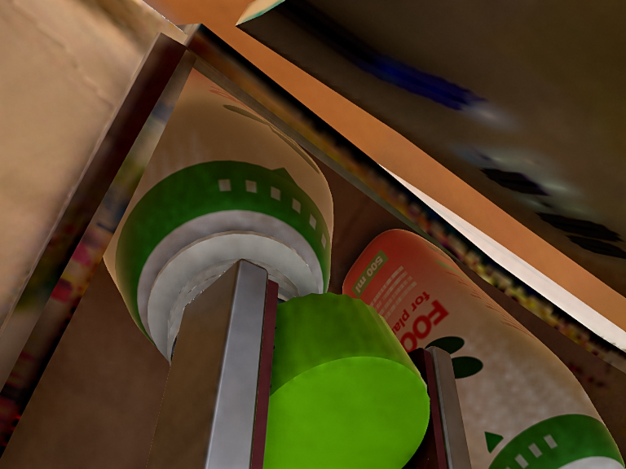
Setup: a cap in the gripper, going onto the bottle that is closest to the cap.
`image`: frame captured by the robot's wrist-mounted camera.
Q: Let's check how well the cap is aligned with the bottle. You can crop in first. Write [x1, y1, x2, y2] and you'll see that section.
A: [60, 79, 450, 469]
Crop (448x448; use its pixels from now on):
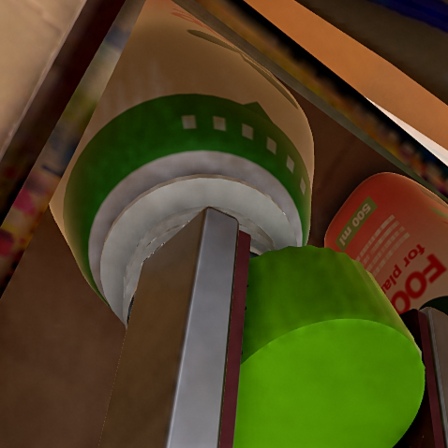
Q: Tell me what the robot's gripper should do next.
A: Swing the cap's tail end 3° left and 3° to the near side, pivoting on its leading end. Move the cap 10 mm left and 4 mm to the near side. Then push it straight on.
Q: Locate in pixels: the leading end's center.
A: [287, 333]
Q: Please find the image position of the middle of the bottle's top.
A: [212, 318]
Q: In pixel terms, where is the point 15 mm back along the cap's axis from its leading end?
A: [319, 406]
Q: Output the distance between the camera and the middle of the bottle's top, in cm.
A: 9.6 cm
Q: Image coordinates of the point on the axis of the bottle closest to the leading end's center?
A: [214, 332]
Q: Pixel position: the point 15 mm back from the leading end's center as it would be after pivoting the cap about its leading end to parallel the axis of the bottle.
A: [313, 404]
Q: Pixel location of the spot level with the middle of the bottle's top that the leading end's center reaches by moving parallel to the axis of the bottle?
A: [283, 320]
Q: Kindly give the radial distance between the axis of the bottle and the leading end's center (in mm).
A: 11 mm
